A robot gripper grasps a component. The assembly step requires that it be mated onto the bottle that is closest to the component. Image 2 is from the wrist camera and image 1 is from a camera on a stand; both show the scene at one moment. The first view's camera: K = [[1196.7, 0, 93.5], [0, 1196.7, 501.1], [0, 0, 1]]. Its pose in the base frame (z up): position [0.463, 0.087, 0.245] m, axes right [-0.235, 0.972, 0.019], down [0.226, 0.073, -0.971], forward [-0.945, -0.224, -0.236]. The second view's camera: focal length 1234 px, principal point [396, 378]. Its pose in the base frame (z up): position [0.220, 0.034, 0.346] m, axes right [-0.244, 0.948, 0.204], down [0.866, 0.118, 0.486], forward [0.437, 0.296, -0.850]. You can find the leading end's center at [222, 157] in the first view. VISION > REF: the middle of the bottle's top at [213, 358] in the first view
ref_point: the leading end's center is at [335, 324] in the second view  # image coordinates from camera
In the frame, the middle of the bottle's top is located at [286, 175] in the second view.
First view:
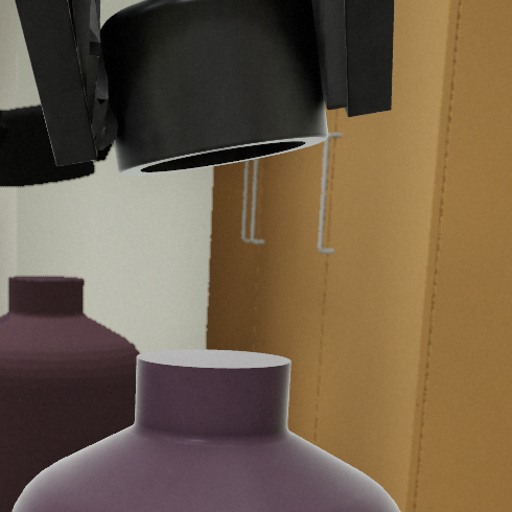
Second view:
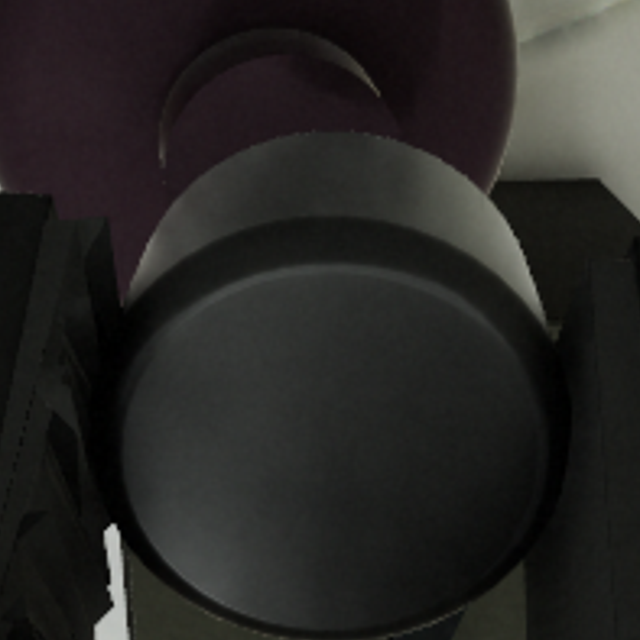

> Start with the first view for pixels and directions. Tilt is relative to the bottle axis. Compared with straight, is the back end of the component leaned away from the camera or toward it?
Away from the camera
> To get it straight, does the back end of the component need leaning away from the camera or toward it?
Toward the camera
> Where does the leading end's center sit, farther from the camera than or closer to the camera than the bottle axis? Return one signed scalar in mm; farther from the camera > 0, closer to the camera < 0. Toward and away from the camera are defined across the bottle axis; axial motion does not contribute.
-1.6
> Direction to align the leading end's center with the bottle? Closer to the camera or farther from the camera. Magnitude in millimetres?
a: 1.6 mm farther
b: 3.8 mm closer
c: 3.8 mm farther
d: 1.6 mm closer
a
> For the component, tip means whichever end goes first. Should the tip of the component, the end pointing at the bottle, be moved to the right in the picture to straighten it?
No
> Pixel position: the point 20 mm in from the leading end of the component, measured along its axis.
[205, 28]
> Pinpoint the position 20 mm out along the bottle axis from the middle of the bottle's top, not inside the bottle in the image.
[218, 237]
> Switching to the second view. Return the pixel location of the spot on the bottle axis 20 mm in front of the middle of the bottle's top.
[314, 248]
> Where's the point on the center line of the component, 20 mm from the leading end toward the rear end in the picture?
[332, 439]
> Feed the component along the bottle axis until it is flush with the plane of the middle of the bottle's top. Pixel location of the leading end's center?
[286, 189]
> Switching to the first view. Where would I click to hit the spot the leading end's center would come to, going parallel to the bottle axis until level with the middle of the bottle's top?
[213, 359]
